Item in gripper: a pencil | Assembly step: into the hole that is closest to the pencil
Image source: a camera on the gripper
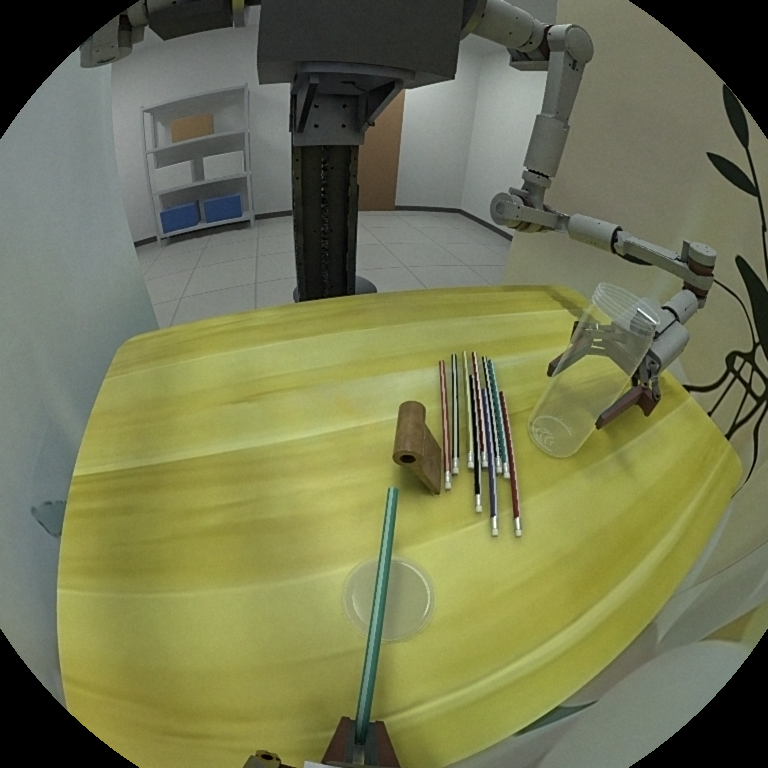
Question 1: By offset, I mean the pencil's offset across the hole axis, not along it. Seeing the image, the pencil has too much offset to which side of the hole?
The left
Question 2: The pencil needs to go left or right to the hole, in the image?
Right
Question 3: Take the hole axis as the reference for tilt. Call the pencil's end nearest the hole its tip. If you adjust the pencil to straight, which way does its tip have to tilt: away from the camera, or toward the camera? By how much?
Toward the camera, 3 degrees
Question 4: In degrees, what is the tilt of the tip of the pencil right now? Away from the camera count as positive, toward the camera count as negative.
+3°
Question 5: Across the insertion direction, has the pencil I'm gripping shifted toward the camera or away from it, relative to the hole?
It has shifted toward the camera.
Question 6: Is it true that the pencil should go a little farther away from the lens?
Yes
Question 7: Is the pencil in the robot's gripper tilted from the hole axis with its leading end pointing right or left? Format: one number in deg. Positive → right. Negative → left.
-1
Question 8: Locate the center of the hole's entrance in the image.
[407, 459]
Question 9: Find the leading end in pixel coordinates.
[393, 489]
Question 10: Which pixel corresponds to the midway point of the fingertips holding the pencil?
[360, 736]
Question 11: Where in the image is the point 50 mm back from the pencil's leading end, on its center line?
[385, 558]
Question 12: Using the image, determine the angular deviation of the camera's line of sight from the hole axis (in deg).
57°
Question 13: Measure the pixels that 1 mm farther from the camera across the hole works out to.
0.7
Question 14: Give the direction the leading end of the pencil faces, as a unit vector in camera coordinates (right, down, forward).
[0.11, -0.64, 0.76]
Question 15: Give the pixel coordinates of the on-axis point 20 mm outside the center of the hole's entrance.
[405, 481]
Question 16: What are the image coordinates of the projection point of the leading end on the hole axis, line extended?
[403, 496]
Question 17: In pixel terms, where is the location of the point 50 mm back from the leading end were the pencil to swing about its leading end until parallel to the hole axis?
[383, 559]
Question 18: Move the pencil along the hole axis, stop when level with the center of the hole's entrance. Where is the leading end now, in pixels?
[398, 451]
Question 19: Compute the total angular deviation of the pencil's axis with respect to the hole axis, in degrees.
3°
